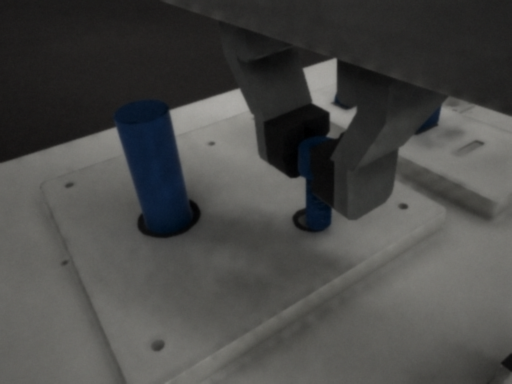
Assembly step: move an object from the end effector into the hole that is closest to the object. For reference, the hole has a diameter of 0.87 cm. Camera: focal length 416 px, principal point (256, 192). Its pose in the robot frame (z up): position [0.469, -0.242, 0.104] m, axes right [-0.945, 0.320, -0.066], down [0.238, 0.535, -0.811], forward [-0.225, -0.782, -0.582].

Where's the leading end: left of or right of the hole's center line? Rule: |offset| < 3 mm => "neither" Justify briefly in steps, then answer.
Leading end at (318, 222), hole at (311, 219)
Gap along the axis ≈ 1.0 mm
Pushed straight in, it lands at (318, 224)
Its miss has a component of 7.0 px right
Scale that way ≈ 3.04 px/mm
Offset = 7.0 / 3.04 = 2.3 mm
Answer: neither

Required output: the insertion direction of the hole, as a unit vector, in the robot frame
[0.00, 0.00, -1.00]

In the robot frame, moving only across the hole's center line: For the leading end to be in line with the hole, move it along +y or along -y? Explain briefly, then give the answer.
Move right ≈ -2.3 mm, along [-0.90, 0.44, 0.00]
Move farther from the camera ≈ 2.6 mm, along [-0.44, -0.90, 0.00]
y: -2.3 × 0.44 + 2.6 × -0.9 = -3.4 mm
Answer: -y

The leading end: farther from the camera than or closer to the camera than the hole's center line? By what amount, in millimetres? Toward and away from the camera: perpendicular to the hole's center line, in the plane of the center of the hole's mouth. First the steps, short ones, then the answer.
Leading end at (318, 222), hole at (311, 219)
Gap along the axis ≈ 1.0 mm
Pushed straight in, it lands at (318, 224)
Its miss has a component of 5.1 px closer to the camera
Scale that way ≈ 1.94 px/mm
Offset = 5.1 / 1.94 = 2.6 mm
Answer: Closer, 2.6 mm

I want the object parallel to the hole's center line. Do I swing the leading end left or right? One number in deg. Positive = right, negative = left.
0

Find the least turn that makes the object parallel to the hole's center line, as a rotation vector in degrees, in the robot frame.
[0, 0, 0]

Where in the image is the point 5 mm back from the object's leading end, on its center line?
(318, 210)

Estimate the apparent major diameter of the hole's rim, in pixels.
27 px

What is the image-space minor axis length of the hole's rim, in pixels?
17 px

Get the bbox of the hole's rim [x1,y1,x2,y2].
[298, 211, 324, 227]

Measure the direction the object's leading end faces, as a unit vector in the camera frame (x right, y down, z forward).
[0.07, 0.81, 0.58]

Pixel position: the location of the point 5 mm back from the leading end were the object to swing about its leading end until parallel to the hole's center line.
(318, 210)
